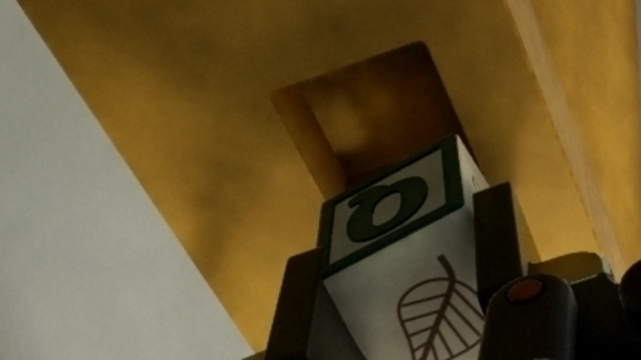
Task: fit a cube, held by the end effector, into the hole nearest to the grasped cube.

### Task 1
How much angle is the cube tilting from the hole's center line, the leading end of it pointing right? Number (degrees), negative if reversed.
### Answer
-4
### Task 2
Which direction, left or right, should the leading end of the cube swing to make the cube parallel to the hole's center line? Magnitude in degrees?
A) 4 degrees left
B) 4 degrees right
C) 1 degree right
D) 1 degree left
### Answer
B
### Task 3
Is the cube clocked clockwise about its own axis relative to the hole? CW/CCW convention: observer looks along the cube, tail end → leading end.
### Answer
no
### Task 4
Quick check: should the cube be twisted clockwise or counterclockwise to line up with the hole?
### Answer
clockwise
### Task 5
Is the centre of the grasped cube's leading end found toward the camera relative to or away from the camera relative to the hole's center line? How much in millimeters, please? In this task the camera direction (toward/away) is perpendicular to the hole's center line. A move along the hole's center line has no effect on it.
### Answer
10 mm away
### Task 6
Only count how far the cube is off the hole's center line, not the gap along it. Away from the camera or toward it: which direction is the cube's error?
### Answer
Away from the camera.
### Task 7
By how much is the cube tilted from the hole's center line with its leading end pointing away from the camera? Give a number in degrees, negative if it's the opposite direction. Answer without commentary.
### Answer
7
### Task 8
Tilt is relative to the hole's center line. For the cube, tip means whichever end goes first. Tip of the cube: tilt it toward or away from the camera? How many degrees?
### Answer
Toward, 7°
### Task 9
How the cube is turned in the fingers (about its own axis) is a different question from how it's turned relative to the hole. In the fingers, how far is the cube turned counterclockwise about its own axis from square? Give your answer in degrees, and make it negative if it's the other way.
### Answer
9
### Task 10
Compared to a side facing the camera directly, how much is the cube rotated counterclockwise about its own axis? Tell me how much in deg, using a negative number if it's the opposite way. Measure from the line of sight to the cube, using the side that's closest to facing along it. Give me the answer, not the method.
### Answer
28
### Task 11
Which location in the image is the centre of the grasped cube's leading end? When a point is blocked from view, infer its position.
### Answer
(425, 226)
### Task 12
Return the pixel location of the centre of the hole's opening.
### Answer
(378, 137)
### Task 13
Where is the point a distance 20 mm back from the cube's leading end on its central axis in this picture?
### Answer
(428, 279)
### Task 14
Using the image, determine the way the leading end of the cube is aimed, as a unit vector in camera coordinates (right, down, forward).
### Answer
[-0.05, -0.50, 0.86]
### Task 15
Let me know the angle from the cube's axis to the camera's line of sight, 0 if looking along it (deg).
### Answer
29
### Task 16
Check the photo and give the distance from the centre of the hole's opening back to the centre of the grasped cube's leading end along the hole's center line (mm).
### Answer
14
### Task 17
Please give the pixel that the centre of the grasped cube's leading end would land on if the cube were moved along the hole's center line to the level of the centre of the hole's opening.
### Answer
(429, 187)
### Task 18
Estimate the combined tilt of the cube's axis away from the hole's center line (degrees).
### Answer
8
